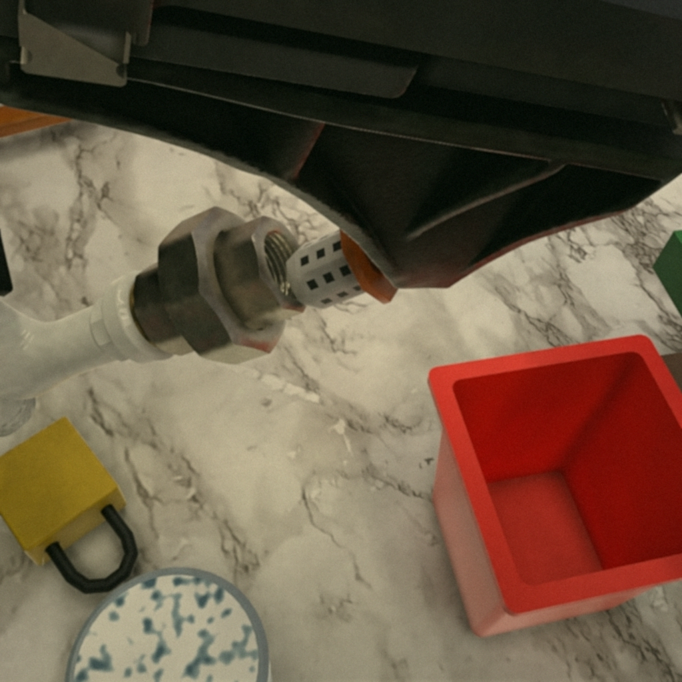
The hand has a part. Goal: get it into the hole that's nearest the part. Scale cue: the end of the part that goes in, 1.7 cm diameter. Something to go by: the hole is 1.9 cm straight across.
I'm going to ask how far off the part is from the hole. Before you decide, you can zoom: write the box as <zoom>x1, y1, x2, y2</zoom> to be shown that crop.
<zoom>230, 180, 430, 380</zoom>
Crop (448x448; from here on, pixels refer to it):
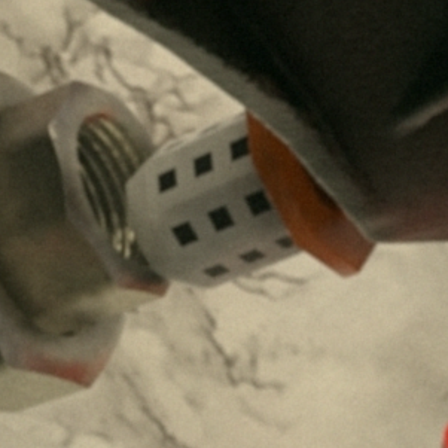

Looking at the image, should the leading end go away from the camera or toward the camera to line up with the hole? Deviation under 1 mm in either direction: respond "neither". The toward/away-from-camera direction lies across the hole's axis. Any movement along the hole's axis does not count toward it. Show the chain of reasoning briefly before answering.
Leading end at [161, 228], hole at [126, 187]
Gap along the axis ≈ 0.4 mm
Pushed straight in, it lands at [158, 229]
Its miss has a component of 14.4 px away from the camera
Scale that way ≈ 3.74 px/mm
Offset = 14.4 / 3.74 = 3.9 mm
Final answer: Toward

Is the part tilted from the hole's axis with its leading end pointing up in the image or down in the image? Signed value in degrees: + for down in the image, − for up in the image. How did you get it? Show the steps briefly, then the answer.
Leading end at [161, 228]
10 mm back along its center line: [229, 198]
If it were straight, that would be at [232, 202]
The difference has a component of 4.0 px up in the image
At about 8.5 px/mm, that's 4.0 / 8.5 = 0.5 mm
Its back end leans asin(0.5 / 10) = 3° that way, so its leading end points down in the image
Final answer: 3

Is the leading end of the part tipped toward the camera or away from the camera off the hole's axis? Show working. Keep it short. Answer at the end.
If it were straight, the part would be seen about 64° from end-on
It's seen about 62° from end-on
Its back end leans 64 - 62 = 2° toward the camera, so its leading end points away from the camera
Final answer: Away
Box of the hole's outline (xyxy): [79, 110, 169, 263]
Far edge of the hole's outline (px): [159, 175]
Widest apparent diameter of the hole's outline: 161 px
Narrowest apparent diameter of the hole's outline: 72 px
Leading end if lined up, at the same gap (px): [129, 186]
